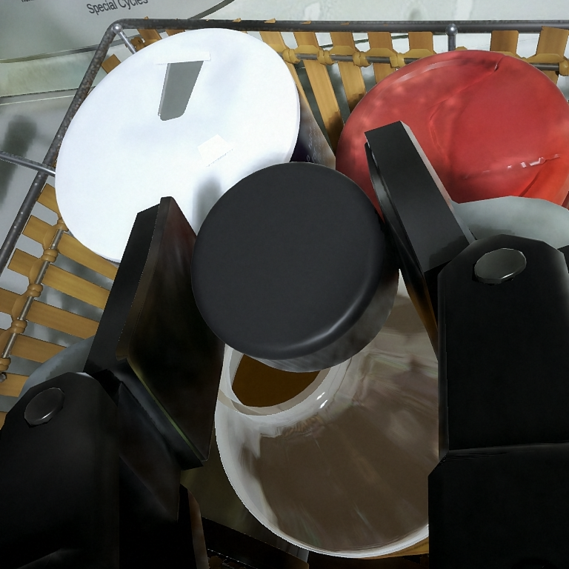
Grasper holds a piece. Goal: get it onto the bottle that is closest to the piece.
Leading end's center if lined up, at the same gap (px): (248, 323)
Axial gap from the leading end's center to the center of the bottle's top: 7.7 mm
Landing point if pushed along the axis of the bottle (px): (321, 296)
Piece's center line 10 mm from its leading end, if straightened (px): (286, 252)
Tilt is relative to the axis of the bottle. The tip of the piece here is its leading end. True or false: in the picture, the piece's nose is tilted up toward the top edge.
True
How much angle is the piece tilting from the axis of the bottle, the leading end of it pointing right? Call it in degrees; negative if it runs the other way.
-2.4
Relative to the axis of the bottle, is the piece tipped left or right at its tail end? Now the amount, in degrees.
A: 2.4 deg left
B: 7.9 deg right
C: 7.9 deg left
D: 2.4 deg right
D
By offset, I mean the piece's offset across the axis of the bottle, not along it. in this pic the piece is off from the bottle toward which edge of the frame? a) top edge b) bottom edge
a
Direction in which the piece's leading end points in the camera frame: [0.30, 0.27, 0.92]
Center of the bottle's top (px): (266, 338)
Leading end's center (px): (307, 279)
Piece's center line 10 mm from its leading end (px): (289, 260)
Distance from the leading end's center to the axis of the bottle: 11.8 mm
